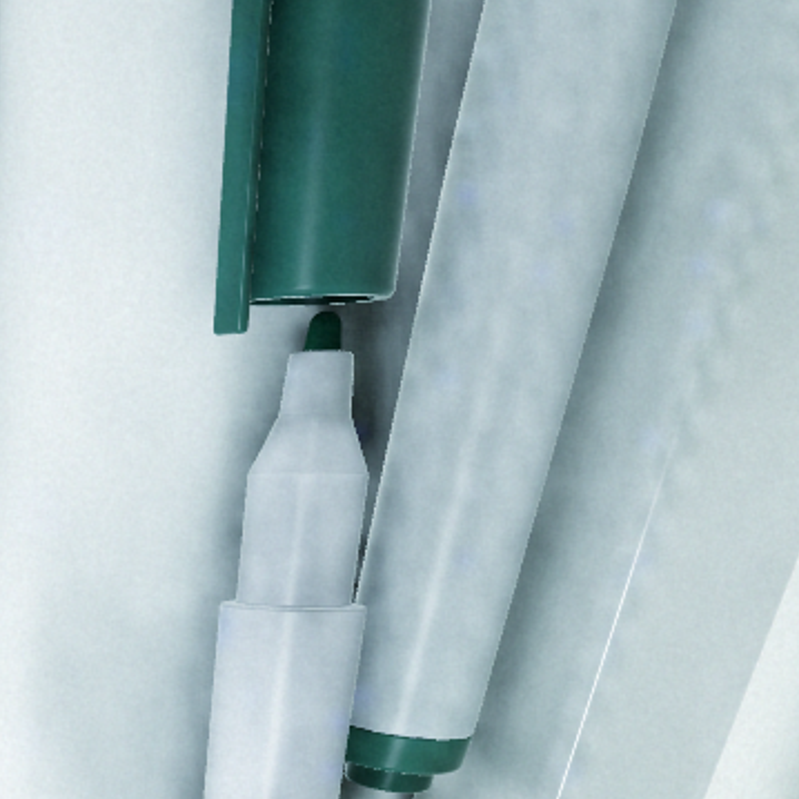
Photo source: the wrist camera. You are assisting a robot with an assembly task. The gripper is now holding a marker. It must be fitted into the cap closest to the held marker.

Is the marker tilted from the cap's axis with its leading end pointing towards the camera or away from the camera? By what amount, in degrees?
away, 5 degrees
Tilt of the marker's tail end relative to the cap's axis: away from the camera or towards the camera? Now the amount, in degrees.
towards, 5 degrees
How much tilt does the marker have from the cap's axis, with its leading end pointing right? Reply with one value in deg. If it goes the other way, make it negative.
+1
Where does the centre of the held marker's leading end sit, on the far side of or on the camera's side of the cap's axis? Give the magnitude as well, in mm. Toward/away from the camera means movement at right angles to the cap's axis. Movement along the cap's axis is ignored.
Can't tell exactly from this view: somewhere between 1.0 mm to the far side and 17.0 mm to the far side. I'd look again from closer, or from another side.
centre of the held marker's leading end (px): (326, 311)
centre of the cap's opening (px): (308, 301)
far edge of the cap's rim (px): (308, 304)
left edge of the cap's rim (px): (241, 304)
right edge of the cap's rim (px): (376, 298)
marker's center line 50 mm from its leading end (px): (273, 768)
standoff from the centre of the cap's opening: 0.8 mm
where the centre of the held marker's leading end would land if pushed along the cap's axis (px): (327, 303)
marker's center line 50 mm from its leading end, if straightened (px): (280, 760)
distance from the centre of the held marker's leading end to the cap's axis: 5.3 mm
